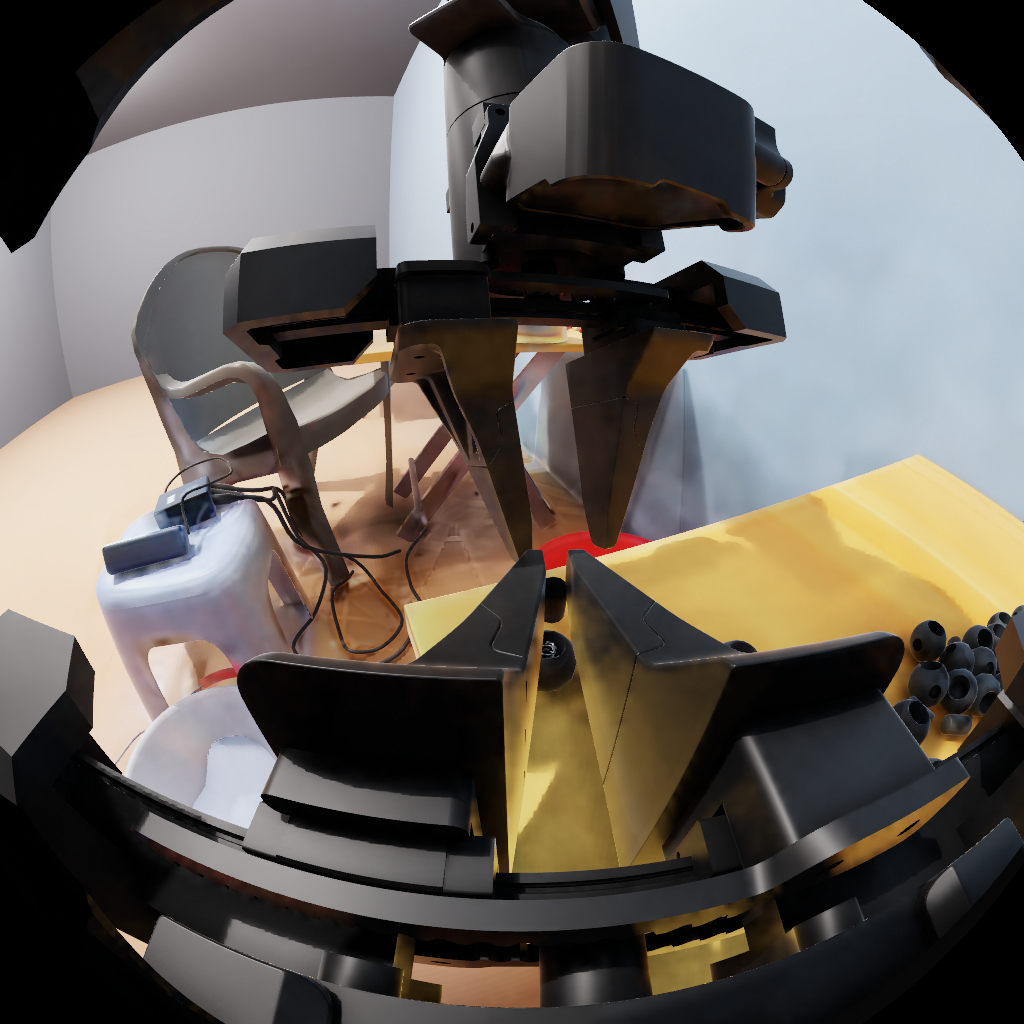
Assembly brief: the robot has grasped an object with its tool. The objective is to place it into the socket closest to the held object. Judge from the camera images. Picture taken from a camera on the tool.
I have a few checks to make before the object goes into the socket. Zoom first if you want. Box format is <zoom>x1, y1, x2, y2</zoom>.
<zoom>480, 550, 610, 680</zoom>
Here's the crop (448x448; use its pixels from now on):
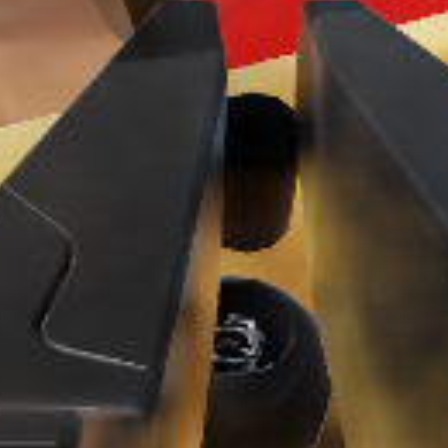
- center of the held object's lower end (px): (244, 215)
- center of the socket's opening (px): (235, 326)
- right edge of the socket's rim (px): (293, 333)
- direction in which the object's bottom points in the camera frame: [0.01, 0.70, 0.71]
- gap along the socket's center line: 3.3 mm
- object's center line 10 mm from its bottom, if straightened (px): (256, 125)
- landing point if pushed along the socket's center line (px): (241, 243)
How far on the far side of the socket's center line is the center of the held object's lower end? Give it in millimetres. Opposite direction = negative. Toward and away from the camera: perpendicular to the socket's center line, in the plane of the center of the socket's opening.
+9.2
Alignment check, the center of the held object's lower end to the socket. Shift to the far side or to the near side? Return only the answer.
near side
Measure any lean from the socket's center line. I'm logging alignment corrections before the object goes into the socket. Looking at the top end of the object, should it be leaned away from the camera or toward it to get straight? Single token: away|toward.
away
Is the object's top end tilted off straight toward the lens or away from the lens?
Toward the lens, 14 degrees.
